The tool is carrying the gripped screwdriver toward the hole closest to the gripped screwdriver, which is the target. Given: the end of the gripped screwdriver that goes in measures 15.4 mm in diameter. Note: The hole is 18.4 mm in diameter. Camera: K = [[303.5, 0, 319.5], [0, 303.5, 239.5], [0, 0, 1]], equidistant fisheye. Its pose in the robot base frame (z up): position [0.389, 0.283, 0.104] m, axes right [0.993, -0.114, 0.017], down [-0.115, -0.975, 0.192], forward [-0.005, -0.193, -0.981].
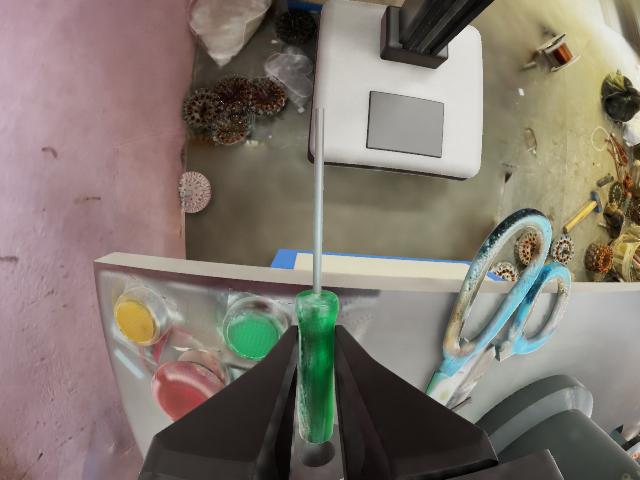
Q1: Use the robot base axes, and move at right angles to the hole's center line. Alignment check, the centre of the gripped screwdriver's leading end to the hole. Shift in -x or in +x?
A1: -x
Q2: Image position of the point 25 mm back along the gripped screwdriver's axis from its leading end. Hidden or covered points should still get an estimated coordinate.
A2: [316, 399]
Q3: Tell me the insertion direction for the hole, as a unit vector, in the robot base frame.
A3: [0.10, -0.99, 0.00]
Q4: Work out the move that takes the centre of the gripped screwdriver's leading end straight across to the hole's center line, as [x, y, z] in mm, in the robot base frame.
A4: [-2.4, -0.2, 0.1]
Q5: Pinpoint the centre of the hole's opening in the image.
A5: [316, 453]
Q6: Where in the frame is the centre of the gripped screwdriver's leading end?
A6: [316, 437]
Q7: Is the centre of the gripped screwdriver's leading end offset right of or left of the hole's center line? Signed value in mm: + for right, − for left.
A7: 2.3
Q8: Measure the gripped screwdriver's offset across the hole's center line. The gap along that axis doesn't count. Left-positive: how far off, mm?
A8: -2.3 mm
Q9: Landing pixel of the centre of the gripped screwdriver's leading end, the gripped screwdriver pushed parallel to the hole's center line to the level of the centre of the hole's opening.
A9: [321, 452]
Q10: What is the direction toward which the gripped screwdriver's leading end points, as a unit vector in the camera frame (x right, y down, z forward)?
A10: [-0.01, 0.98, 0.19]
